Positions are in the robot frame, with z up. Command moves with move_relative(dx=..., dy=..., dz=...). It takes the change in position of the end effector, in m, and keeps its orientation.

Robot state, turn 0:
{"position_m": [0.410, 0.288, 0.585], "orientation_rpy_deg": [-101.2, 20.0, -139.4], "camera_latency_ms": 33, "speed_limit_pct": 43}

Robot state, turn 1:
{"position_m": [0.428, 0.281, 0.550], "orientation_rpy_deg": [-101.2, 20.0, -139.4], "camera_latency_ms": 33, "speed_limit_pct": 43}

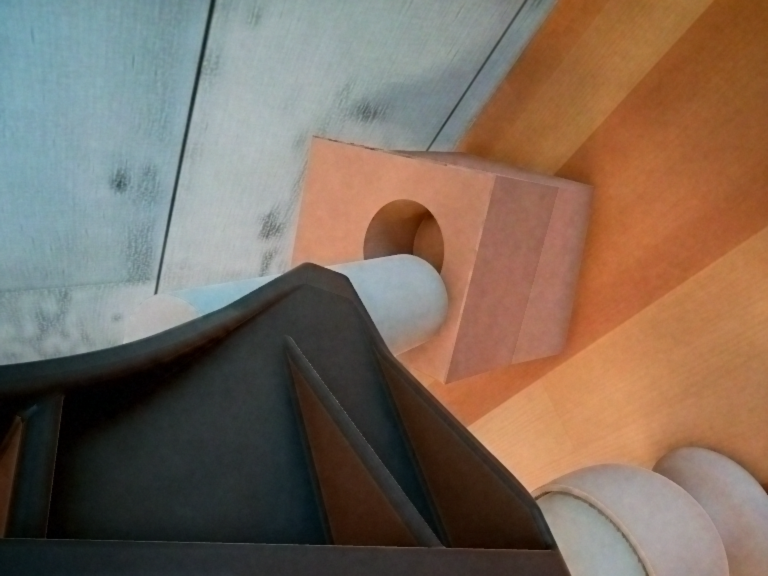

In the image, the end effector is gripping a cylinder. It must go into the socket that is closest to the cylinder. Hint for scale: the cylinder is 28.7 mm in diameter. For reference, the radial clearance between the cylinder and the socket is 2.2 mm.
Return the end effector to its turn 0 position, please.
move_relative(dx=-0.018, dy=0.007, dz=0.035)
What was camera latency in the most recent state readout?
33 ms
